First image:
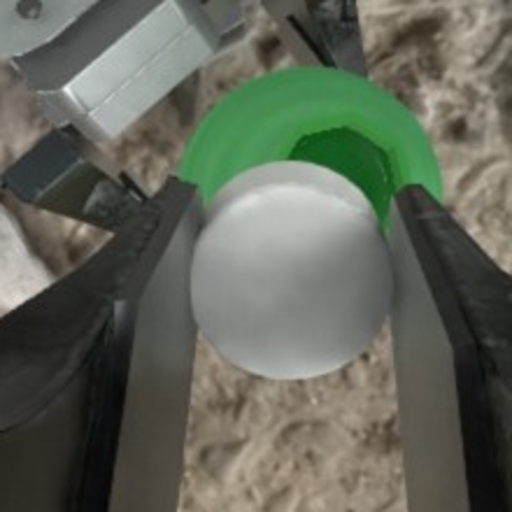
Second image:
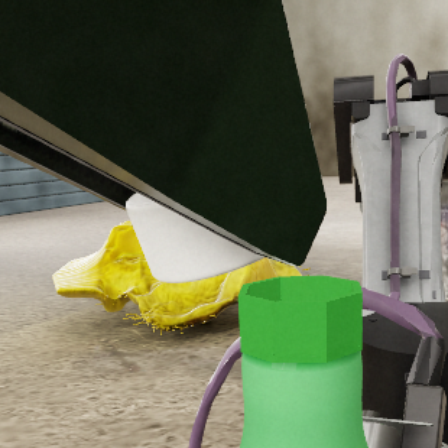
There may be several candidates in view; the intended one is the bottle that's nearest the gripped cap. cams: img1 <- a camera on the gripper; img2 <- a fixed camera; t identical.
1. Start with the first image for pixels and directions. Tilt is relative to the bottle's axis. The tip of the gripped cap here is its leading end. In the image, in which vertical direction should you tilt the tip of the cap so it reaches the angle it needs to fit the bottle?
Down

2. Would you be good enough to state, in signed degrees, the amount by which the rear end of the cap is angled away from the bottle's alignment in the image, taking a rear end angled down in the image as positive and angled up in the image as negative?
+17°

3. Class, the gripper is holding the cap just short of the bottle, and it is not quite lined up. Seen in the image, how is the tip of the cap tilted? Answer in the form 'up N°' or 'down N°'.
up 17°

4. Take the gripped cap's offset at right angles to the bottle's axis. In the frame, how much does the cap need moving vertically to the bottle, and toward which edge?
11.0 mm, toward the top edge

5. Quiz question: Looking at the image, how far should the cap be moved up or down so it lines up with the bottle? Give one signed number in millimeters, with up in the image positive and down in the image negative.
+11.0 mm

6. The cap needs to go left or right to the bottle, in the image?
Right

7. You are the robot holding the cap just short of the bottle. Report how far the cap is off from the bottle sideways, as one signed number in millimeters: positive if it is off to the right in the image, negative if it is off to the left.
-8.8 mm
